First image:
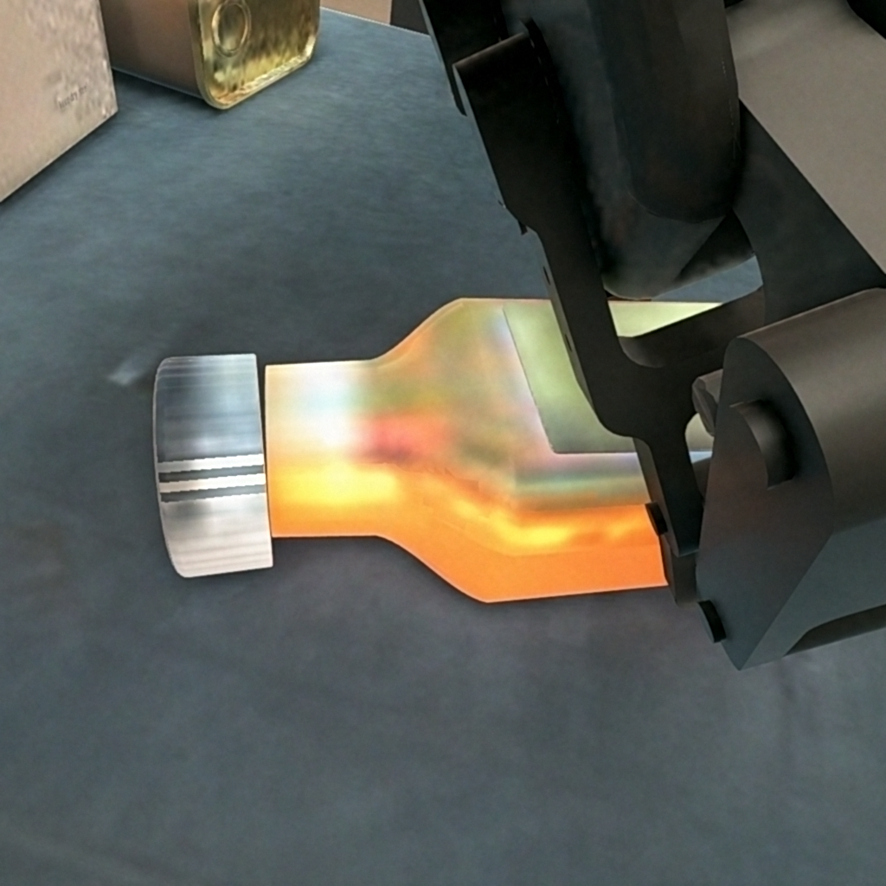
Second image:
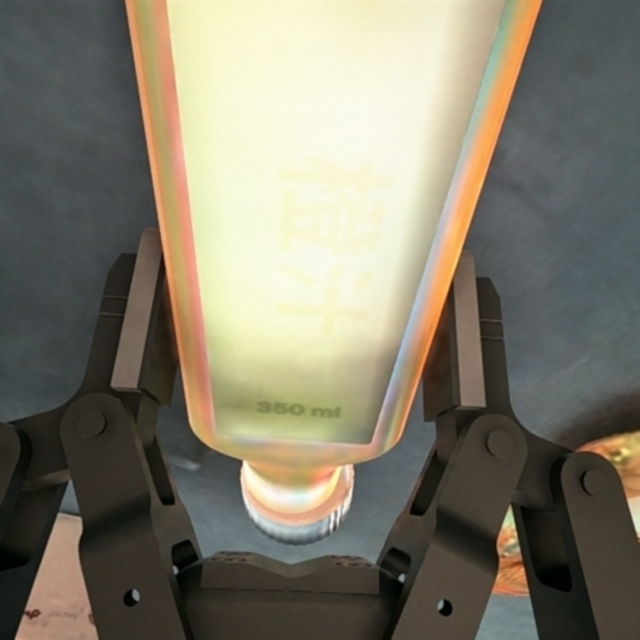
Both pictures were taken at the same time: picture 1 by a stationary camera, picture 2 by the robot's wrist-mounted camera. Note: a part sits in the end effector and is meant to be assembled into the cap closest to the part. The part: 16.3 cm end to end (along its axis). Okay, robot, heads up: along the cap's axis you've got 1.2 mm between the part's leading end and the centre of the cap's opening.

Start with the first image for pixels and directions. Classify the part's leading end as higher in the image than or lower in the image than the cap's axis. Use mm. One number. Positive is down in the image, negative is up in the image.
-1.6
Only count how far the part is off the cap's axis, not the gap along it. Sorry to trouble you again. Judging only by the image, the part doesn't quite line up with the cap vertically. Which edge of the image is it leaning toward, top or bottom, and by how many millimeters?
Top, 1.6 mm
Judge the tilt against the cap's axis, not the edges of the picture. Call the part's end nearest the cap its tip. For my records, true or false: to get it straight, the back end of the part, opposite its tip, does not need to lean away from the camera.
False
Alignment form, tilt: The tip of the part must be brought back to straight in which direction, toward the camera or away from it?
The tip must be brought back 2.4° toward the camera.
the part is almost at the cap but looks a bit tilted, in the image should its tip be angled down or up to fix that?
its tip should be angled down.
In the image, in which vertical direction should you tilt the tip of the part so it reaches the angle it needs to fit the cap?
Down
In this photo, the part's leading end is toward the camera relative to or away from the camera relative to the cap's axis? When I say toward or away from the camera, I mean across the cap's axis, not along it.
away
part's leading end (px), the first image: [269, 451]
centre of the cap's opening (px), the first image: [263, 459]
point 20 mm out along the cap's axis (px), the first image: [366, 451]
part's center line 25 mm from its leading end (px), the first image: [396, 446]
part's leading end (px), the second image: [292, 468]
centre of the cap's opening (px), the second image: [297, 470]
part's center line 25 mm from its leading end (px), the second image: [295, 426]
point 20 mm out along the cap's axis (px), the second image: [296, 437]
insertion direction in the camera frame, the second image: [-0.02, 0.76, 0.65]
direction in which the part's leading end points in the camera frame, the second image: [-0.08, 0.75, 0.65]
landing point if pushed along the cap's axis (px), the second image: [292, 470]
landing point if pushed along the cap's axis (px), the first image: [263, 451]
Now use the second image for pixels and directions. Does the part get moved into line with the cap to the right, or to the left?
right
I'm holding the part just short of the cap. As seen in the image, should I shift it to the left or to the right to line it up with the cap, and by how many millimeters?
To the right, 1.9 mm
